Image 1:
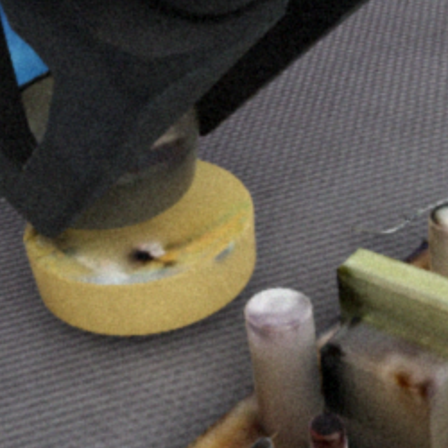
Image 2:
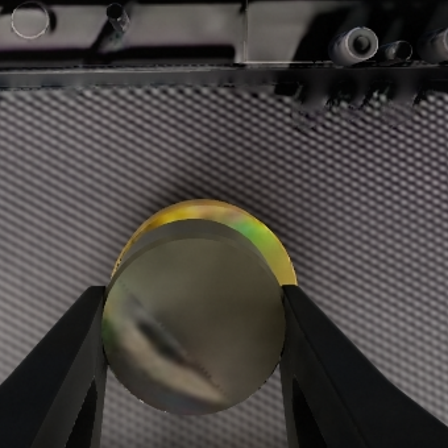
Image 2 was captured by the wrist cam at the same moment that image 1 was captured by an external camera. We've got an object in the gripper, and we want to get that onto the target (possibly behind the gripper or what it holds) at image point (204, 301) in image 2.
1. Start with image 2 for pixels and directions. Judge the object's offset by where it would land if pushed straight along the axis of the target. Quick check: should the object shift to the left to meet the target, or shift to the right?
It should shift to the right.
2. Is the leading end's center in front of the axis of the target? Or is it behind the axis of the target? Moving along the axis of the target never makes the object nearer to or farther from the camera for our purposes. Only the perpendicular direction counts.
In front
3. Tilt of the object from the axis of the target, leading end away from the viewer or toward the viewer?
Toward
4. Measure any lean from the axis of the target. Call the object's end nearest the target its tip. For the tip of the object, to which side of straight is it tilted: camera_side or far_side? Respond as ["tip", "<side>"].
["tip", "camera_side"]
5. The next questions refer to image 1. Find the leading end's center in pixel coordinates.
(102,168)
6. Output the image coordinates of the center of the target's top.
(136,214)
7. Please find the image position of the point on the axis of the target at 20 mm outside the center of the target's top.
(117,110)
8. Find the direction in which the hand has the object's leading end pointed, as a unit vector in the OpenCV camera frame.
[0.09, 0.80, 0.59]
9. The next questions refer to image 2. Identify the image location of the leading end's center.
(193,299)
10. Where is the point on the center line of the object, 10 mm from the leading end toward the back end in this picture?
(194,327)
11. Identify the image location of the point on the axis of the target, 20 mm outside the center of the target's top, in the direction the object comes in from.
(211,339)
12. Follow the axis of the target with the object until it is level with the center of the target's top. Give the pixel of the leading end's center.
(191,284)
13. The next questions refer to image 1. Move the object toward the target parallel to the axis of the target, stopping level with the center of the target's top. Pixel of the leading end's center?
(111,215)
